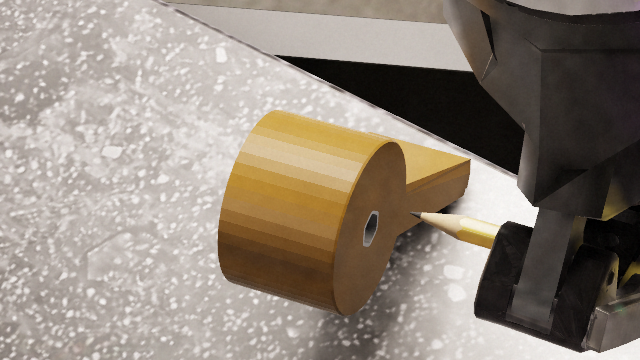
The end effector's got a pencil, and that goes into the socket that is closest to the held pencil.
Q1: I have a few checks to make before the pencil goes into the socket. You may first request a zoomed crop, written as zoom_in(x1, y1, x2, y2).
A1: zoom_in(340, 100, 540, 300)
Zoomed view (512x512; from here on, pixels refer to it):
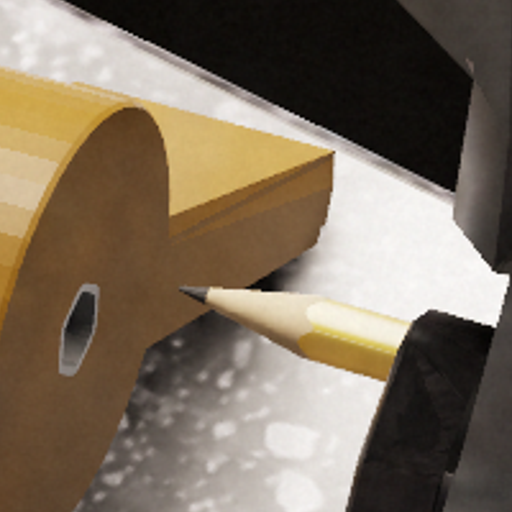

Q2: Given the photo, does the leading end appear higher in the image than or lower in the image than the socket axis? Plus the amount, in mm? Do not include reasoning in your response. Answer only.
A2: Higher, 7 mm

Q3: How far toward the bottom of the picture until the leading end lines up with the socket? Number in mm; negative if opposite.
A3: 7

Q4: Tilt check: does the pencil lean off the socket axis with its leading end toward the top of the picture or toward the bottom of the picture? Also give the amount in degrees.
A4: Up, 0.7°

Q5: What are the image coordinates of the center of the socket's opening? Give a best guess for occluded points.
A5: [78, 329]

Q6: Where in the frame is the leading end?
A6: [179, 288]

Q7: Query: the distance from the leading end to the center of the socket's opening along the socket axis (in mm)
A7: 10 mm

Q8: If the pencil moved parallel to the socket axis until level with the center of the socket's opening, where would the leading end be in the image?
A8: [96, 265]

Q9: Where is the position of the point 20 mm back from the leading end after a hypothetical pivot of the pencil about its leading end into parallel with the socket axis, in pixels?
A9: [354, 337]
